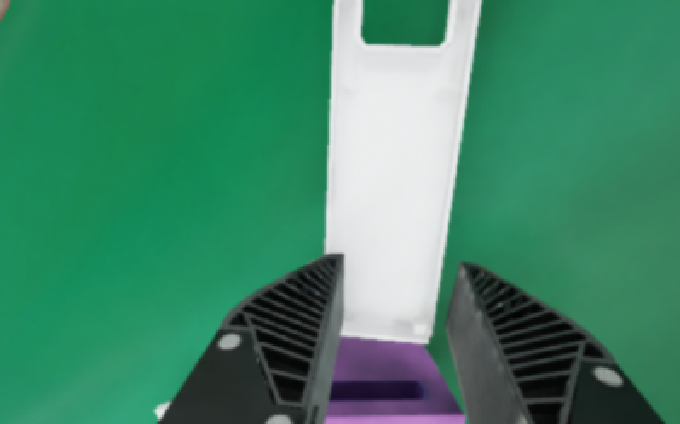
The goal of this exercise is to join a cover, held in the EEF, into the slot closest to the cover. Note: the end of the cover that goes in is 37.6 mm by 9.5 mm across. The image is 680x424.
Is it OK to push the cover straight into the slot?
No. Turn the cover 10.0° counterclockwise, as seen from its back end. Then push it straight in.

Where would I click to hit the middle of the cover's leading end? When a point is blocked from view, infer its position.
(375, 332)

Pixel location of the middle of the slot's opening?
(371, 390)

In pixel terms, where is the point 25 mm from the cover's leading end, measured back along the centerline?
(382, 263)

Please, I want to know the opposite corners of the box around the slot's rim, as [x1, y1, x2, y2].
[317, 381, 423, 401]

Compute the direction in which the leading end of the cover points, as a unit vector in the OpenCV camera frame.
[-0.05, 0.95, 0.31]

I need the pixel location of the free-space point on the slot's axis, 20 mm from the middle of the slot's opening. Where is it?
(375, 342)

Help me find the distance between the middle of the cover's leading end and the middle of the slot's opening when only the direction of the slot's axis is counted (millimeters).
23.7

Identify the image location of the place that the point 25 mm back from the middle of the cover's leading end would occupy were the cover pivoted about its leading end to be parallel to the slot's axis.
(381, 263)

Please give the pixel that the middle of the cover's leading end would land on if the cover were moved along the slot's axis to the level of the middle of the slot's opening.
(371, 390)

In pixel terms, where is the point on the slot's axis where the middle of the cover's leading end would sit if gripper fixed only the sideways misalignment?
(375, 332)

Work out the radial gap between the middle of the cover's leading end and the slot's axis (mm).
0.1
